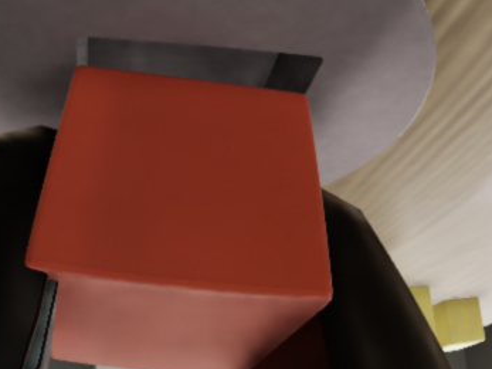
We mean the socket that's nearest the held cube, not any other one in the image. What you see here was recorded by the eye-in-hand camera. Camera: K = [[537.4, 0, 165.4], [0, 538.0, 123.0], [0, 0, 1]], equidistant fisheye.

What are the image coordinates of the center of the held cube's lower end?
[179, 150]
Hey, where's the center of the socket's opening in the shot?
[187, 114]
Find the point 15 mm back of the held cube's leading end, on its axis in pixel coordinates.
[173, 242]
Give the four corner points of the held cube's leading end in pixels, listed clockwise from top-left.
[75, 61], [308, 91], [256, 215], [79, 195]
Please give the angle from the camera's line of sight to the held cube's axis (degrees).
50
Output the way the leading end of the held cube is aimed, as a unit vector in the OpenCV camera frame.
[0.07, -0.73, 0.68]
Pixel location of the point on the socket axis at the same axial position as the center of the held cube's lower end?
[187, 145]
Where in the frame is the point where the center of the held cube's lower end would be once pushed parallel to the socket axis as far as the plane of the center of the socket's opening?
[179, 119]
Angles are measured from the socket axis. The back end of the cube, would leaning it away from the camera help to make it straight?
Yes
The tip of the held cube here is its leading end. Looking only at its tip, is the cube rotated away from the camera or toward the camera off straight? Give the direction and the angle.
Away from the camera, 10°
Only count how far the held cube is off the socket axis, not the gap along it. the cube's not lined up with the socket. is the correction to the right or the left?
to the right
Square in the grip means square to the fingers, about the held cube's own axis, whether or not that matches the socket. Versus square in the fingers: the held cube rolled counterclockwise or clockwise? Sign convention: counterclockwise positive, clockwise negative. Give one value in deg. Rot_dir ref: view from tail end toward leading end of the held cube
6
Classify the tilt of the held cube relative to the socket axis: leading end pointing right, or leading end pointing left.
Right
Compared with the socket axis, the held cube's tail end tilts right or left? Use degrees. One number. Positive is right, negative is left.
-3
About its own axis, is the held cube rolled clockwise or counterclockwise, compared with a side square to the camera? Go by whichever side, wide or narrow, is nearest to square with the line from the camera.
Clockwise
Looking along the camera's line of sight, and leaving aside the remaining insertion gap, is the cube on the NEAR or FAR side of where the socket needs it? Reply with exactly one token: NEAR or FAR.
FAR
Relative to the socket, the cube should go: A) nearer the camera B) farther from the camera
A
